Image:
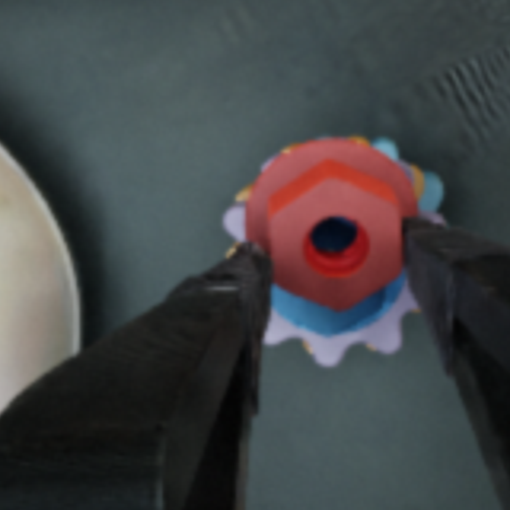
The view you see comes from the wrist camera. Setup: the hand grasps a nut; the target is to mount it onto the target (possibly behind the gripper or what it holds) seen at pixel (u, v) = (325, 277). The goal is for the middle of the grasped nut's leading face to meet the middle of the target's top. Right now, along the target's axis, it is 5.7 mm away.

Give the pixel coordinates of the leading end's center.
[331, 221]
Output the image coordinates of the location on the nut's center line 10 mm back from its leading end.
[335, 240]
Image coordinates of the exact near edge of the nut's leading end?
[357, 140]
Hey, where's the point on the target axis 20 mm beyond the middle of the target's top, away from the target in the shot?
[316, 310]
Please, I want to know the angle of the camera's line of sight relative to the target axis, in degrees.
19
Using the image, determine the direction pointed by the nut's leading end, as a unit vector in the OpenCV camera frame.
[-0.07, -0.38, 0.92]
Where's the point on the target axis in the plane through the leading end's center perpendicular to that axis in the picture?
[323, 286]
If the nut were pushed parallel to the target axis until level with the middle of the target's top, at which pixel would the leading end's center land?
[334, 214]
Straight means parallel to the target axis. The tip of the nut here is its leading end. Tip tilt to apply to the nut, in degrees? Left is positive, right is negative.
-11°
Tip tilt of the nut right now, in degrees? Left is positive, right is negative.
+11°
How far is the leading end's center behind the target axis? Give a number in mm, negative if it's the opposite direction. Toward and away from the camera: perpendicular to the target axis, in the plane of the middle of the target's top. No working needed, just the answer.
-13.6
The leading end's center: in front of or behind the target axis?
In front
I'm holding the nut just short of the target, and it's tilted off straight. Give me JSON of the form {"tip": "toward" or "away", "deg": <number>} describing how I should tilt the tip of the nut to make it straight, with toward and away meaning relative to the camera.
{"tip": "away", "deg": 6}
